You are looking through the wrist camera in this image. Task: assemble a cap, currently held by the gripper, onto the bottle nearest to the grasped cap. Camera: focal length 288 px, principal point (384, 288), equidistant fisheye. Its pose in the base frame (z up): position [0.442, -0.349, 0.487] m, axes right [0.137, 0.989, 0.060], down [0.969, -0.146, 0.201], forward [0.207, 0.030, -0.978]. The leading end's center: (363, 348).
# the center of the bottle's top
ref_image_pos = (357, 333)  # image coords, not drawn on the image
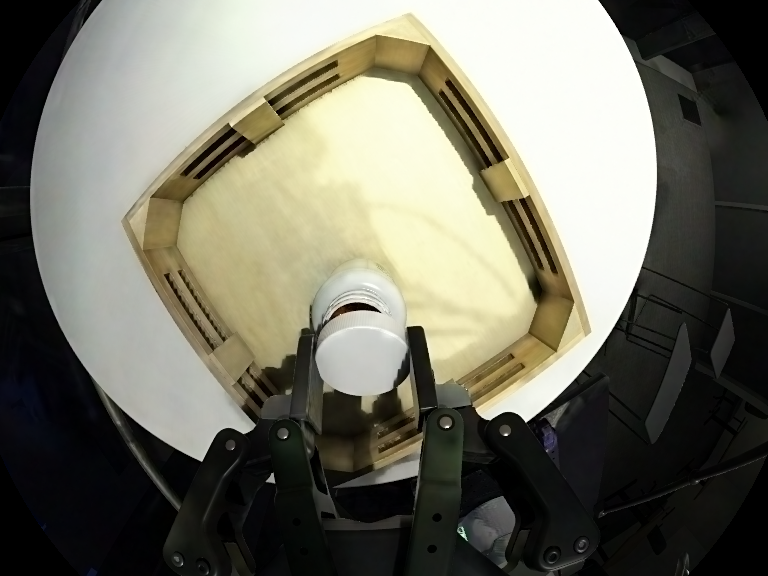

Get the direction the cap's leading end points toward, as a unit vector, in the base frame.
[-0.31, 0.05, -0.95]
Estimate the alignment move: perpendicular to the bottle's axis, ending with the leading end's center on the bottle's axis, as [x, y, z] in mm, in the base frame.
[-0.6, -3.1, 0.0]
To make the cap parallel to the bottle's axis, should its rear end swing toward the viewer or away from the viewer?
toward
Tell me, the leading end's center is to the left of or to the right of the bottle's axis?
right
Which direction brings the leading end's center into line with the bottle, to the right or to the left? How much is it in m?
left, 0.0031 m
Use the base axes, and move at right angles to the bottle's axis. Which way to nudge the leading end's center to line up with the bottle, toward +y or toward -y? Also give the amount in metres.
-y, 0.0031 m
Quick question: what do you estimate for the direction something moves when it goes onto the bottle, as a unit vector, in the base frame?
[0.00, 0.00, -1.00]
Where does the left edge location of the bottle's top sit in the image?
(322, 331)
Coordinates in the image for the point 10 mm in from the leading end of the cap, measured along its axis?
(363, 364)
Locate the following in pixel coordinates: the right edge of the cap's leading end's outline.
(409, 349)
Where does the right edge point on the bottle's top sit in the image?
(392, 334)
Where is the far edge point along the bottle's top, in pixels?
(356, 364)
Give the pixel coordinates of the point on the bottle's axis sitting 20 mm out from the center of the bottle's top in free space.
(356, 349)
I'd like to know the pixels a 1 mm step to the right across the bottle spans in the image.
2.0
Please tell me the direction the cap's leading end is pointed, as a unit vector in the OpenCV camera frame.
[-0.05, -0.50, 0.87]
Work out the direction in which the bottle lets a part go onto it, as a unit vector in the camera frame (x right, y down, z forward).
[-0.06, -0.20, 0.98]
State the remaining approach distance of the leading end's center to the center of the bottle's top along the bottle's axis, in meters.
0.0185 m
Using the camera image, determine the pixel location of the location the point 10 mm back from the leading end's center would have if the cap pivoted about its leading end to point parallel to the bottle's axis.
(363, 358)
